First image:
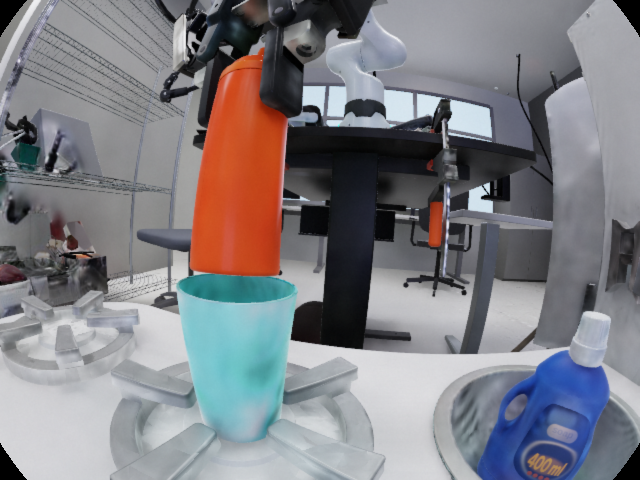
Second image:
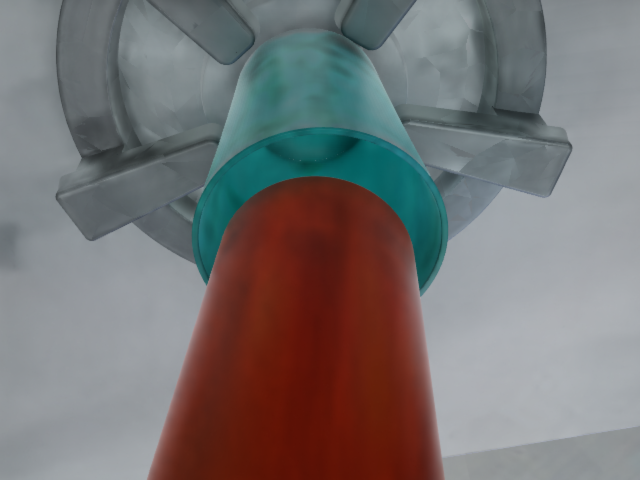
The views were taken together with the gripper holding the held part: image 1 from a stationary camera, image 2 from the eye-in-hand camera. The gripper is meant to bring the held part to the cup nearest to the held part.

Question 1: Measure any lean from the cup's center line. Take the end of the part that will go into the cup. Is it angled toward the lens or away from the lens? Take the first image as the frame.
Toward the lens
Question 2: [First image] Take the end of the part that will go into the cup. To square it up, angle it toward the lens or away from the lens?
Away from the lens
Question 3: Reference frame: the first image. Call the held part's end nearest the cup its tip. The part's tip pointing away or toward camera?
toward
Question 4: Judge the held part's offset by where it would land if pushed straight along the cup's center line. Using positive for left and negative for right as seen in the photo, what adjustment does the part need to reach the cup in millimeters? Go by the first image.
-1 mm
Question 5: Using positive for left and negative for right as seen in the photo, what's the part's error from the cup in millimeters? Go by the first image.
+1 mm
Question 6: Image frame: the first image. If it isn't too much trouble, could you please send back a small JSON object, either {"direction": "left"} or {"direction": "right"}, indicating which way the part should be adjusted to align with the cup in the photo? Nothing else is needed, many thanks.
{"direction": "right"}
